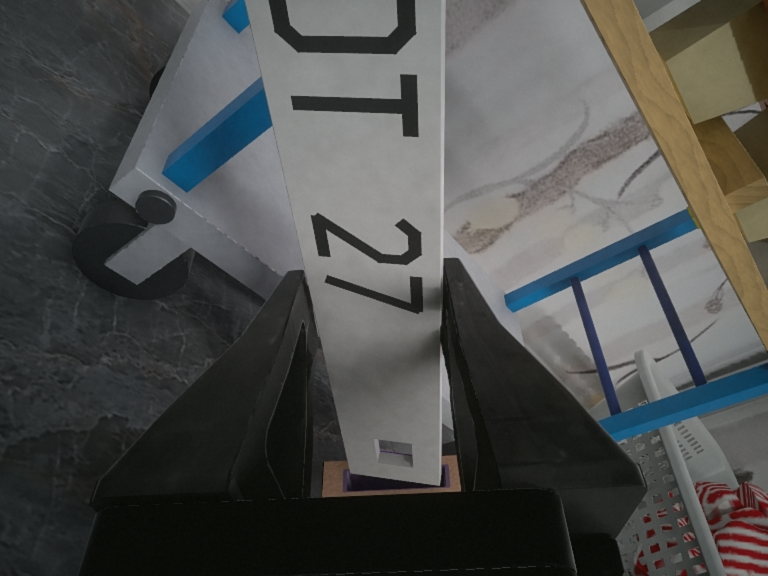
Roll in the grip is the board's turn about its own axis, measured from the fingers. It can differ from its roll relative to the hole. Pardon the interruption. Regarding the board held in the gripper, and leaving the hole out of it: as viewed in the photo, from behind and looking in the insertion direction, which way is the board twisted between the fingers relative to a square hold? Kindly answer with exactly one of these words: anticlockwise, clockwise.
clockwise

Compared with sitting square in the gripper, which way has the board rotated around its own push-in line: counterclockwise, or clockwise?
It has rotated clockwise, by 11 degrees.

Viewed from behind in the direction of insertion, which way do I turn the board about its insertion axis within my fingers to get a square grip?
Anticlockwise

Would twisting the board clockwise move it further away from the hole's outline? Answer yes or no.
Yes

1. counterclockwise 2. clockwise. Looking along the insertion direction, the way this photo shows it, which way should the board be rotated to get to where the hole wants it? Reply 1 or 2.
1

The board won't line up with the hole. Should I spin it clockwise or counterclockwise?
Spin it 11° counterclockwise.
